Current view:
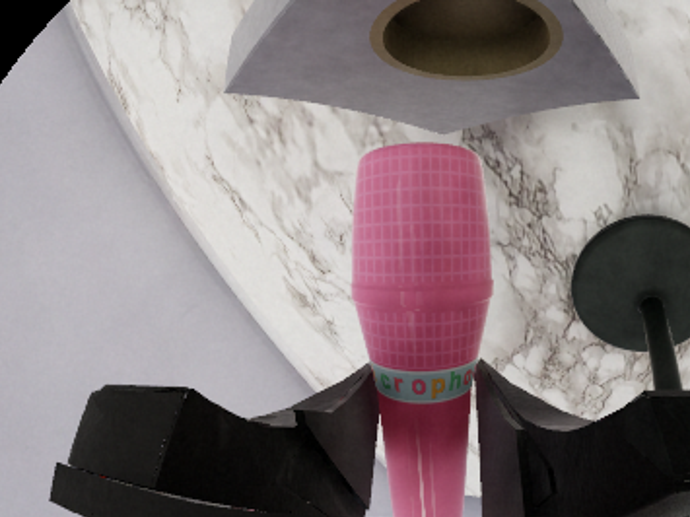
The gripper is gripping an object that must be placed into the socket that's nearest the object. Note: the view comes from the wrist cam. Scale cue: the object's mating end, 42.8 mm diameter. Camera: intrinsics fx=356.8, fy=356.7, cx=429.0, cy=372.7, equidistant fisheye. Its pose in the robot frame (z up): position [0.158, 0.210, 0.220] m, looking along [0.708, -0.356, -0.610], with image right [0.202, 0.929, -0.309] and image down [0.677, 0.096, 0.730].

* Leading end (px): (419, 154)
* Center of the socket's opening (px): (466, 40)
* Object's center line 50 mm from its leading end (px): (422, 300)
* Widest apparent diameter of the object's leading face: 118 px
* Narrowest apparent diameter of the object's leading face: 25 px
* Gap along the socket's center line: 26 mm
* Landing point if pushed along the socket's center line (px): (417, 87)

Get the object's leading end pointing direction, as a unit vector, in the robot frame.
[-0.90, 0.03, -0.44]

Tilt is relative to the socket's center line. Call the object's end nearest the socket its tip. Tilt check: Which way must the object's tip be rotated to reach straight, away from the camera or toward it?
The tip must be rotated 4° away from the camera.

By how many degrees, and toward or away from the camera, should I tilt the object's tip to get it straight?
4 degrees, away from the camera.

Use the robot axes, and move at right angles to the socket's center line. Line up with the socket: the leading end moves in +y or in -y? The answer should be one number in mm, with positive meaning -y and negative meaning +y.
-24

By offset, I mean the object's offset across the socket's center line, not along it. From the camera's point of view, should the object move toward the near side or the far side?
Toward the near side.

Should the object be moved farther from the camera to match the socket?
No

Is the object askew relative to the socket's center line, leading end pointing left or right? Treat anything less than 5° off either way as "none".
none

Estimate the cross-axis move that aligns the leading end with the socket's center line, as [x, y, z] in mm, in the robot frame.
[-11.3, 23.6, 19.9]

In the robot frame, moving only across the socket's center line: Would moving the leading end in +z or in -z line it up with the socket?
+z

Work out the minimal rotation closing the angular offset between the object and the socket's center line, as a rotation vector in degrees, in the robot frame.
[-1, -4, 2]

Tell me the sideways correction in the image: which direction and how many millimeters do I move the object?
Right, 15 mm
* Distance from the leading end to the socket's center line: 33 mm
